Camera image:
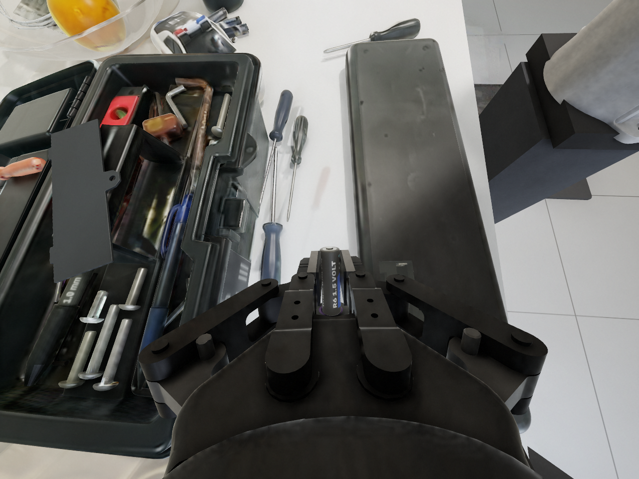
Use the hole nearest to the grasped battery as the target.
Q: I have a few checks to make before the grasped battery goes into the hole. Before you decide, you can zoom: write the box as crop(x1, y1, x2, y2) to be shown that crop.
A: crop(280, 220, 390, 330)
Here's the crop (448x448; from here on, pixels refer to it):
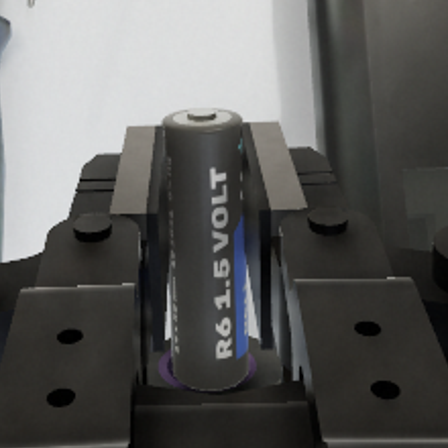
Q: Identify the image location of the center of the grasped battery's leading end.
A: (210, 371)
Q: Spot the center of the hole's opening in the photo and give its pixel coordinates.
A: (206, 365)
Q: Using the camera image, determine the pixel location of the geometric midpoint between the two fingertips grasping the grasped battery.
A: (204, 191)
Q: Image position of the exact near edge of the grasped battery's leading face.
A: (211, 392)
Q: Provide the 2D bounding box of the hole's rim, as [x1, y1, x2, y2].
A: [167, 344, 246, 387]
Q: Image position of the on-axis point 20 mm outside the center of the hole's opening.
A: (204, 266)
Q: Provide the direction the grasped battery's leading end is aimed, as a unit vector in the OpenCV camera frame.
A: [0.04, 0.97, 0.23]
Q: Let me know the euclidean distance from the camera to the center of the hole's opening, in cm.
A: 17.8 cm
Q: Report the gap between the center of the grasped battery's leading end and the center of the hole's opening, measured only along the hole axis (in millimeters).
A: 1.0 mm
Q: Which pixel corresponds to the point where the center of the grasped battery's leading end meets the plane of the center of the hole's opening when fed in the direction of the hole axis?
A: (210, 376)
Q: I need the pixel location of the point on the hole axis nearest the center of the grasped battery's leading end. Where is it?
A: (206, 360)
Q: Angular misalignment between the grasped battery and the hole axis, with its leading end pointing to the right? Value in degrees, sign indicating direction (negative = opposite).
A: 0.5
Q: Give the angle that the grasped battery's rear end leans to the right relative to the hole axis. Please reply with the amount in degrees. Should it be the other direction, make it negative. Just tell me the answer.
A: -0.5
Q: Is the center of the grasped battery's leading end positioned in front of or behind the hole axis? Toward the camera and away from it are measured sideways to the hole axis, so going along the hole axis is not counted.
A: In front
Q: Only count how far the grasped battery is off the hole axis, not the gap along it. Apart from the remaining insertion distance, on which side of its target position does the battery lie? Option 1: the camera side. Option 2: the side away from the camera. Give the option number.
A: 1
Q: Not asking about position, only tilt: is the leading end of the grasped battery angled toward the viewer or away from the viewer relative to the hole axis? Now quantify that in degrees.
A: Away, 0.2 deg
